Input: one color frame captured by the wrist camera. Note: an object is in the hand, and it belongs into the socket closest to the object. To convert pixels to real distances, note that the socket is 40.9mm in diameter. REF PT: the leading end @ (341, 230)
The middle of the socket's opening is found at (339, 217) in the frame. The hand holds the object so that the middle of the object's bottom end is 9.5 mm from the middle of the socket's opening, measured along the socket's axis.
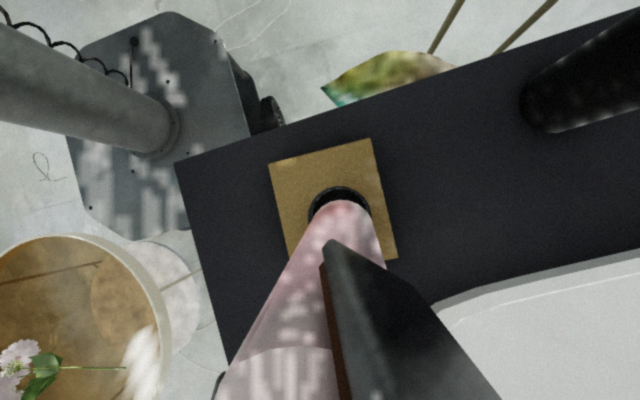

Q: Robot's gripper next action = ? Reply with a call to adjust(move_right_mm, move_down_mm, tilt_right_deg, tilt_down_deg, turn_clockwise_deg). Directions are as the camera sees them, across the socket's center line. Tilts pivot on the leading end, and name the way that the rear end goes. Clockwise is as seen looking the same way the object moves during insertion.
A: adjust(-2.0, -7.1, 1, -11, 0)
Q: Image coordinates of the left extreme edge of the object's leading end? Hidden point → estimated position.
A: (311, 229)
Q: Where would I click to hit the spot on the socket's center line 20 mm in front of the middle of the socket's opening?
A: (338, 220)
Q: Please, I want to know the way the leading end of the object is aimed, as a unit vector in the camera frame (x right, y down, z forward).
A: [0.13, -0.20, 0.97]
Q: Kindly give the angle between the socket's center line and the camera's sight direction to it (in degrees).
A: 5.6
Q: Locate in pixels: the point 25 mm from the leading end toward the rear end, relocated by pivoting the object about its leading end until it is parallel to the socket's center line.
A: (340, 236)
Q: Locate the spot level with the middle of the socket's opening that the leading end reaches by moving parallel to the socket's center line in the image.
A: (342, 228)
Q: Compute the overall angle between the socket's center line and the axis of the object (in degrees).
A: 10.9
